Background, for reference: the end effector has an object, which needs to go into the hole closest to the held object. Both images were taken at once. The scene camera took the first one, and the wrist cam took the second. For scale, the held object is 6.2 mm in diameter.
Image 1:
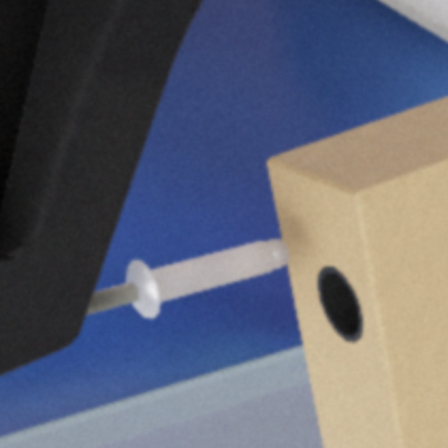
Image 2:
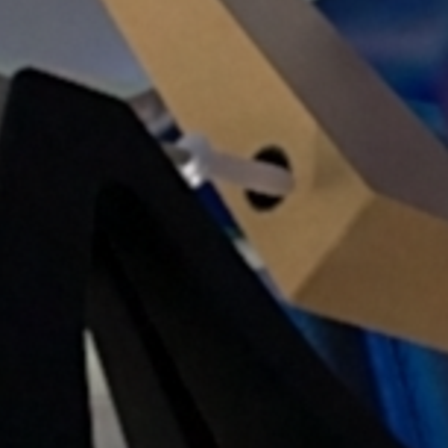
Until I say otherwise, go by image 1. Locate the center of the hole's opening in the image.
(340, 304)
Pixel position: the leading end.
(286, 250)
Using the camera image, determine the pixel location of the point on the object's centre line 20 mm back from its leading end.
(121, 295)
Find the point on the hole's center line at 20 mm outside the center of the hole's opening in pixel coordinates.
(180, 368)
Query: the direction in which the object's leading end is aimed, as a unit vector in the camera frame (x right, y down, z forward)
[0.76, -0.33, 0.56]
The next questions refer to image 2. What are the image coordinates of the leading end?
(289, 184)
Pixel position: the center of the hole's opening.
(267, 178)
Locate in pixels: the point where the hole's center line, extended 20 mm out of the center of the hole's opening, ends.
(154, 135)
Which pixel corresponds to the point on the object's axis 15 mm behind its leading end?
(207, 163)
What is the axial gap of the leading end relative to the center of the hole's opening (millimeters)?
3.2 mm
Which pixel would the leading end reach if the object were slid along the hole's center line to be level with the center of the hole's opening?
(307, 191)
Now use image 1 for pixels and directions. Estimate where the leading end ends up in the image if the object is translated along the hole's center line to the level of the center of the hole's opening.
(311, 241)
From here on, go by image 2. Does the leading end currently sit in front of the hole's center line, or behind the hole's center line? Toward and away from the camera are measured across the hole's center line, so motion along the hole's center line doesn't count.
in front
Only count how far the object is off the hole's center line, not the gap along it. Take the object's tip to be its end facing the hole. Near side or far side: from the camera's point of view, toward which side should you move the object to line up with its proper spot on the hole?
Far side
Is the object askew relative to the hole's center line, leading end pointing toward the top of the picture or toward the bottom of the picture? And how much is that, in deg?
up, 4 deg
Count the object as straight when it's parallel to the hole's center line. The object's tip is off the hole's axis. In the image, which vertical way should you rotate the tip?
Down
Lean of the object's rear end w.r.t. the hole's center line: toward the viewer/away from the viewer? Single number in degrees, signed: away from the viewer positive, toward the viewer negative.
-4
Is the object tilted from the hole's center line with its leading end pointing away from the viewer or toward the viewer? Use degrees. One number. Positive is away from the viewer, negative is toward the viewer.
4
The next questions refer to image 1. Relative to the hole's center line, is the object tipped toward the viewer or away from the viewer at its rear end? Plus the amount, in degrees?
toward, 4 deg
